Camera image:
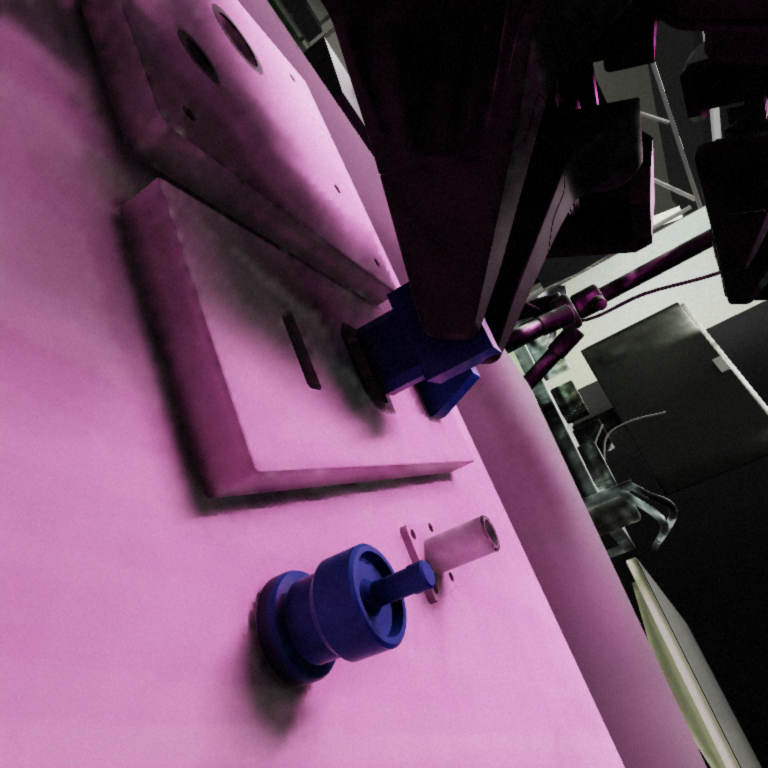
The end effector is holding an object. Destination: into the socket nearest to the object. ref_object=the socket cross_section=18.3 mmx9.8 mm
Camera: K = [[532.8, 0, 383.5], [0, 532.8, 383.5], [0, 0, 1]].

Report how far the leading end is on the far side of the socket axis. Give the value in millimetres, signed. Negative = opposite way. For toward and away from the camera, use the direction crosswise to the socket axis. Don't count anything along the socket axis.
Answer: -0.7
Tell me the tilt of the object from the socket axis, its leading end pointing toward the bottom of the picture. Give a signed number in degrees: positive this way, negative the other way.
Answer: -1.0
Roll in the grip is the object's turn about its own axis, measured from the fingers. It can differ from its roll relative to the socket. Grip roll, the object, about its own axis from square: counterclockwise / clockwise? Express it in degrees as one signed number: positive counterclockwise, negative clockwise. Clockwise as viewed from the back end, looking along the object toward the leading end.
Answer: 16.0
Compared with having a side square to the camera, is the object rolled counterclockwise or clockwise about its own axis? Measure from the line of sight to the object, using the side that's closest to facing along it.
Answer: clockwise
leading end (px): (373, 362)
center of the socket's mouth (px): (365, 366)
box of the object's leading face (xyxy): [355, 330, 393, 395]
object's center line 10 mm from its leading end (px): (410, 342)
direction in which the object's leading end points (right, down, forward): [-0.85, 0.44, 0.30]
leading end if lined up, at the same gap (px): (373, 362)
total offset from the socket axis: 0.7 mm
